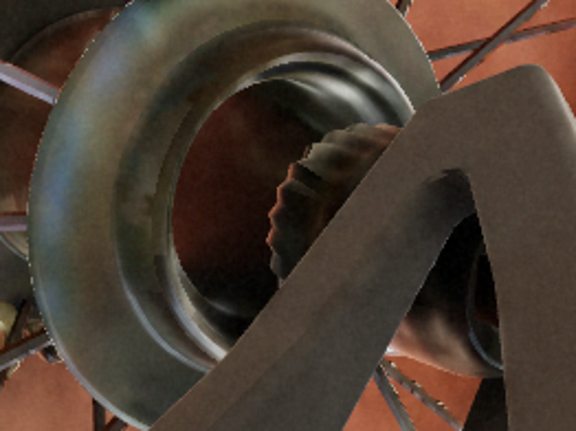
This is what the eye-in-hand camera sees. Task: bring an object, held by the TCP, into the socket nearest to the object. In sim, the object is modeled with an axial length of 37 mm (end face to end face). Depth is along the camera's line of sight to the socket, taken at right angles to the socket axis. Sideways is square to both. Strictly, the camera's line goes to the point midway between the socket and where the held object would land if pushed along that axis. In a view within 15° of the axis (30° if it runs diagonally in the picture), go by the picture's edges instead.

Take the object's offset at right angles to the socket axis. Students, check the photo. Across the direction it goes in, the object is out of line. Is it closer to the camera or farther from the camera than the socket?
Farther
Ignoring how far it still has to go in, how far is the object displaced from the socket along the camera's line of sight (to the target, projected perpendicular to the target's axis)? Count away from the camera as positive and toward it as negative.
+4.0 mm
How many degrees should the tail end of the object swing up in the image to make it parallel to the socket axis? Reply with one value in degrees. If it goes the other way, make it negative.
-1.0
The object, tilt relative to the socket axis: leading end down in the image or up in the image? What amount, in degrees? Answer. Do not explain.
down, 1.0 deg
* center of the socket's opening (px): [305, 206]
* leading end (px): [345, 223]
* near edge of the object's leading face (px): [267, 196]
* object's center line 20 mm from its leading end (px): [458, 258]
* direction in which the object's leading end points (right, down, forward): [-0.59, 0.03, 0.80]
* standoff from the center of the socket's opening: 0.29 cm
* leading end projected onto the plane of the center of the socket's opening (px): [331, 218]
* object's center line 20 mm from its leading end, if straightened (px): [457, 261]
